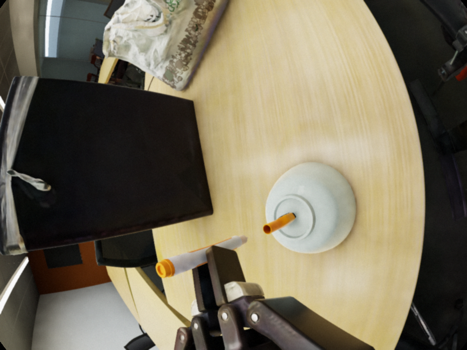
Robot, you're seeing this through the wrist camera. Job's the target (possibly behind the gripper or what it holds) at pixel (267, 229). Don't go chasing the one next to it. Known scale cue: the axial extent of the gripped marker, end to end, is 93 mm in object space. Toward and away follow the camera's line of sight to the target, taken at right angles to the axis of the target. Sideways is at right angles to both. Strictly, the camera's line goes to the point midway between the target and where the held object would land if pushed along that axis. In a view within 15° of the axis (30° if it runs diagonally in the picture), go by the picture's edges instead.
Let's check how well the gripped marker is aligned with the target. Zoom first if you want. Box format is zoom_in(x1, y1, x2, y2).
zoom_in(200, 180, 300, 280)
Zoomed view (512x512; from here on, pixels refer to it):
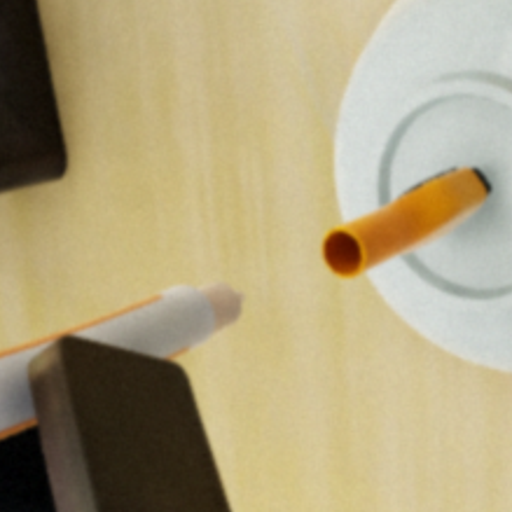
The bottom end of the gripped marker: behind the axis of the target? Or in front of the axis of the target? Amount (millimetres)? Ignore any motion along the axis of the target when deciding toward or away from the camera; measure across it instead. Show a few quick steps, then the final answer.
Leading end at [241, 296], target at [342, 253]
Gap along the axis ≈ 27.4 mm
Pushed straight in, it lands at [333, 255]
Its miss has a component of 9.0 px away from the viewer
Scale that way ≈ 4.1 px/mm
Offset = 9.0 / 4.1 = 2.2 mm
So: Behind, 2.2 mm
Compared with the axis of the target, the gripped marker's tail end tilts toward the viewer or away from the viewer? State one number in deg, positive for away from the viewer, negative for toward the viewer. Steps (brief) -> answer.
Leading end at [241, 296]
50 mm back along its center line: [60, 373]
If it were straight, that would be at [7, 388]
The difference has a component of 46.9 px toward the viewer
At about 4.0 px/mm, that's 46.9 / 4.0 = 11.7 mm
Its tail end leans asin(11.7 / 50) = 14° that way, so its leading end points away from the viewer
So: -14
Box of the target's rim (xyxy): [323, 231, 361, 275]
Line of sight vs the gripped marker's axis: 31°
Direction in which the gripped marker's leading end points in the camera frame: [0.53, 0.06, 0.85]
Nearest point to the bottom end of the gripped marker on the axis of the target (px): [250, 293]
